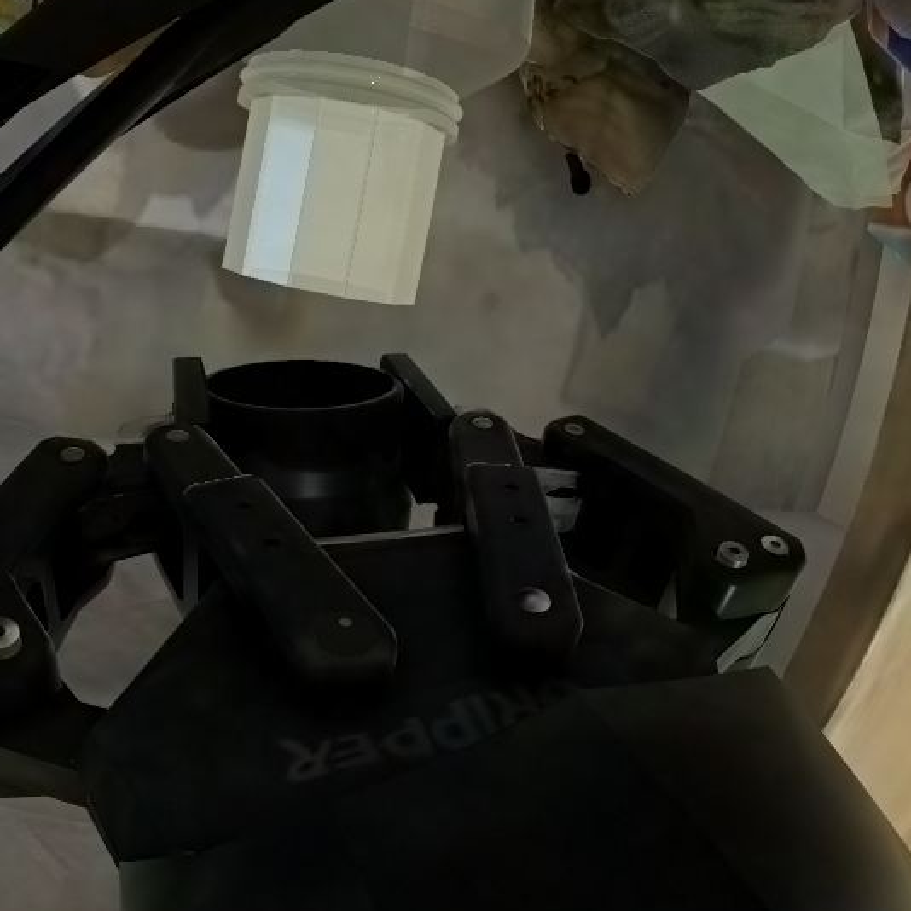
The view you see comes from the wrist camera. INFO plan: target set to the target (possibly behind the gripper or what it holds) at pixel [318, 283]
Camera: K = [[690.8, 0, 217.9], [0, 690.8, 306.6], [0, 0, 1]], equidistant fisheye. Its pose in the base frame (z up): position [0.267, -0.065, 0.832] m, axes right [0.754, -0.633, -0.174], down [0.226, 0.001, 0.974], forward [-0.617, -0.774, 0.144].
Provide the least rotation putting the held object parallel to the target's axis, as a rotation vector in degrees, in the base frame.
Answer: [-8, -9, 0]

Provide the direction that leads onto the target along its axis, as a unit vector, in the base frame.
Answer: [0.00, 0.00, -1.00]

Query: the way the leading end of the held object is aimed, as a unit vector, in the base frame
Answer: [-0.15, 0.13, -0.98]

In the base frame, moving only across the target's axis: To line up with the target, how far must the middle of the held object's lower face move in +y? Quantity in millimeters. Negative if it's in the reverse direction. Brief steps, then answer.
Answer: Move right ≈ -0.2 mm, along [0.86, -0.51, 0.00]
Move away from the camera ≈ -6.8 mm, along [-0.51, -0.86, 0.00]
y: -0.2 × -0.51 + -6.8 × -0.86 = 6.0 mm
=> 6.0

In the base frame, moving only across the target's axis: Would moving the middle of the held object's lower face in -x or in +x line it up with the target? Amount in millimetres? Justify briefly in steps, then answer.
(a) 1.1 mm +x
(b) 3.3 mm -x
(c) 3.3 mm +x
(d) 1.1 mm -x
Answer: Move right ≈ -0.2 mm, along [0.86, -0.51, 0.00]
Move away from the camera ≈ -6.8 mm, along [-0.51, -0.86, 0.00]
x: -0.2 × 0.86 + -6.8 × -0.51 = 3.3 mm
=> c

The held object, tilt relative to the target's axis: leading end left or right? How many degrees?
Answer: 11° left

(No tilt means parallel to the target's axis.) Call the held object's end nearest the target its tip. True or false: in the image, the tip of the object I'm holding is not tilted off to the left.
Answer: False

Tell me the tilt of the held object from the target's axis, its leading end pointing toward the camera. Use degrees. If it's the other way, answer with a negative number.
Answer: 2

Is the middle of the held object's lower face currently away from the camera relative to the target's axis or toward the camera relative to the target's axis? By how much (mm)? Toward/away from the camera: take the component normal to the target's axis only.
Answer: Hard to tell from this view: somewhere between 3.0 mm toward and 15.0 mm away. A closer look or another angle would help.
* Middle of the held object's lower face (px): (300, 380)
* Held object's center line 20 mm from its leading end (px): (300, 463)
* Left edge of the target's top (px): (223, 265)
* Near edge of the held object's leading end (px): (294, 411)
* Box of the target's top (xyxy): [224, 264, 412, 305]
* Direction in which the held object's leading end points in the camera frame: [-0.03, -0.99, -0.15]
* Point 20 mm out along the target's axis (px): (300, 374)
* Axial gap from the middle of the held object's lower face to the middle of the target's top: 23.0 mm
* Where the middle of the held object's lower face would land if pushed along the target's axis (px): (320, 281)
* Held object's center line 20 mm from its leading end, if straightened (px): (282, 462)
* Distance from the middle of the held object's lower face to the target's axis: 6.8 mm
